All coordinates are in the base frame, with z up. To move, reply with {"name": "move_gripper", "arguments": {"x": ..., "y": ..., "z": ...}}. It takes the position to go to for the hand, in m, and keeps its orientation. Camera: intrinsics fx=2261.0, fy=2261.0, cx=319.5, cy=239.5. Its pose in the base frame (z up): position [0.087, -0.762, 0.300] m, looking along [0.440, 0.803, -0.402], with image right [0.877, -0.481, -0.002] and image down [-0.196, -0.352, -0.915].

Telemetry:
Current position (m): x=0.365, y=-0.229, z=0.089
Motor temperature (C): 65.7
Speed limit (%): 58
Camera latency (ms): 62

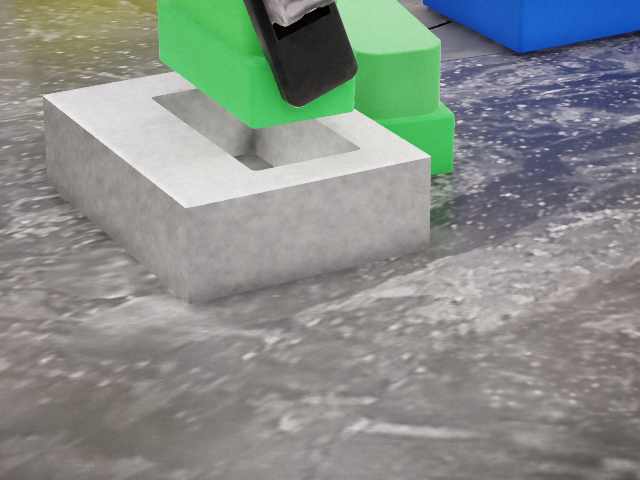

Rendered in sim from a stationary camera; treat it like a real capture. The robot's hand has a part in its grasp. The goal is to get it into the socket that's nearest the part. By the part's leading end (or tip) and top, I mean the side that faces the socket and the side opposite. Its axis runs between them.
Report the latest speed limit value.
58%
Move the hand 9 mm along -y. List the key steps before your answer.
Now at x=0.365, y=-0.229, z=0.089
Move by x=0.000, y=-0.009, z=0.000
x: 0.365 + 0.000 = 0.365
y: -0.229 - 0.009 = -0.238
z: 0.089 + 0.000 = 0.089
=> {"name": "move_gripper", "arguments": {"x": 0.365, "y": -0.238, "z": 0.089}}
